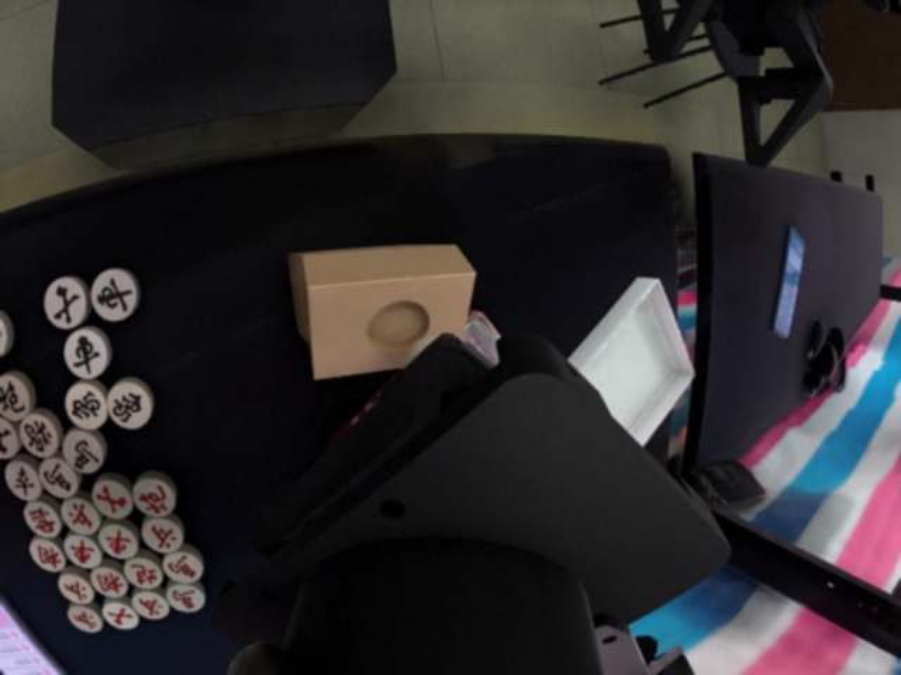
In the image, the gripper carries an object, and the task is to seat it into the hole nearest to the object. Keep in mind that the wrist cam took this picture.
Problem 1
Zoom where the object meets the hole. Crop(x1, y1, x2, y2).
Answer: crop(330, 250, 520, 440)
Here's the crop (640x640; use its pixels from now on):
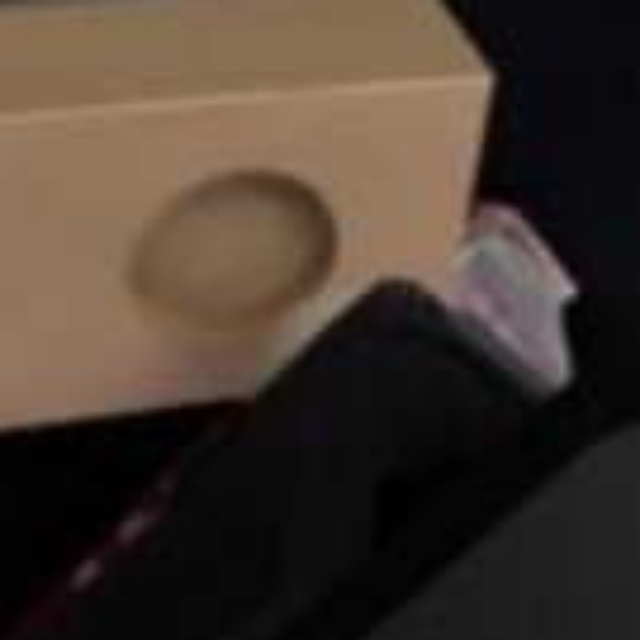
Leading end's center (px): x=360, y=378
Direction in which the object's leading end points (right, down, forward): [-0.18, -0.55, 0.81]
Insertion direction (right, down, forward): [-0.34, -0.63, 0.70]
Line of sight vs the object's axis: 38°
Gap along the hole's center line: 26.4 mm
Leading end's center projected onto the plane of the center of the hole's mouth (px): x=293, y=236
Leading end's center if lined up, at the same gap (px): x=293, y=406
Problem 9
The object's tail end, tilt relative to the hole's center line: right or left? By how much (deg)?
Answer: Left, 7°
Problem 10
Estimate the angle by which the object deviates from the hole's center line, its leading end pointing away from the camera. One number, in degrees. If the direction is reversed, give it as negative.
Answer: 10
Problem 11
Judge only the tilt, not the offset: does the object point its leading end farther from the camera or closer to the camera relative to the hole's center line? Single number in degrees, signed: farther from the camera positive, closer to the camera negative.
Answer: 10
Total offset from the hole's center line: 8.2 mm
